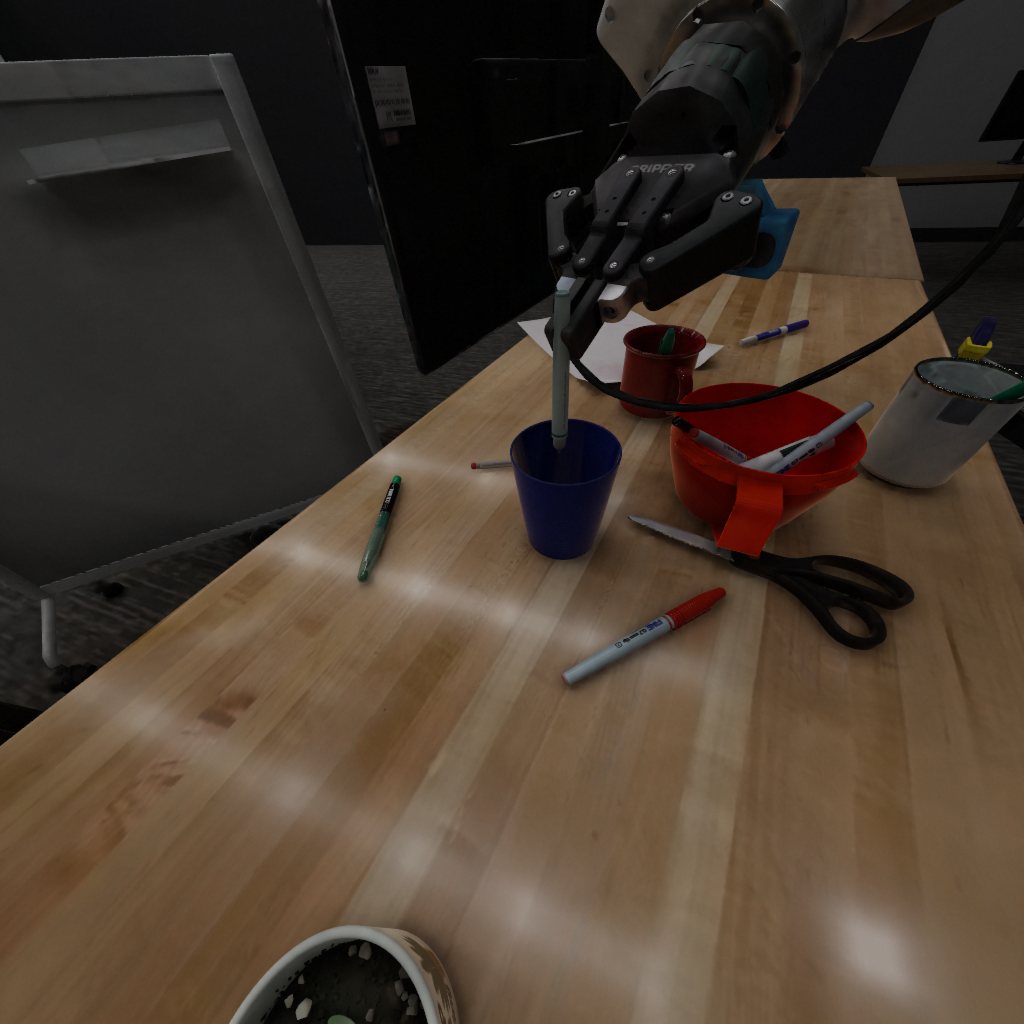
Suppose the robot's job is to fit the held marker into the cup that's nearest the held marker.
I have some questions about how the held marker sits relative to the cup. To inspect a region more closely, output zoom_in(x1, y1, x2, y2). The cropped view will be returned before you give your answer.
zoom_in(420, 410, 640, 630)
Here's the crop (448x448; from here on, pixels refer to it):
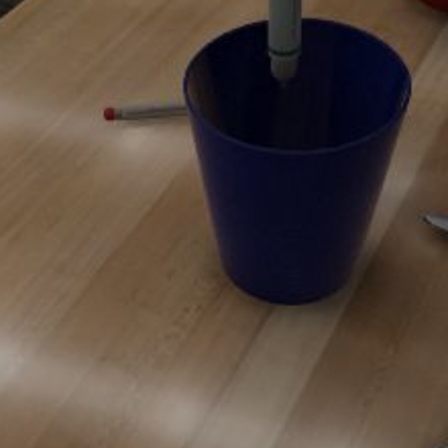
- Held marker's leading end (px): (283, 88)
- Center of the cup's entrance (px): (295, 78)
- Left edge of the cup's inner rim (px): (187, 77)
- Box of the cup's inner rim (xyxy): [187, 19, 407, 149]
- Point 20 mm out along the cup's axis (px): (297, 30)
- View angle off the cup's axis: 54°
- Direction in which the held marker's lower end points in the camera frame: [0.07, 0.70, 0.71]
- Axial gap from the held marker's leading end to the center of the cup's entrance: 3.6 mm
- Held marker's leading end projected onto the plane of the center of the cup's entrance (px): (283, 96)
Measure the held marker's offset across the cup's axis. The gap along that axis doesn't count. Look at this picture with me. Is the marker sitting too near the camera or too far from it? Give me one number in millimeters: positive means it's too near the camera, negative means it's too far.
+10.9 mm
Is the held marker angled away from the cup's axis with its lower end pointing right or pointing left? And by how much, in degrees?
0°
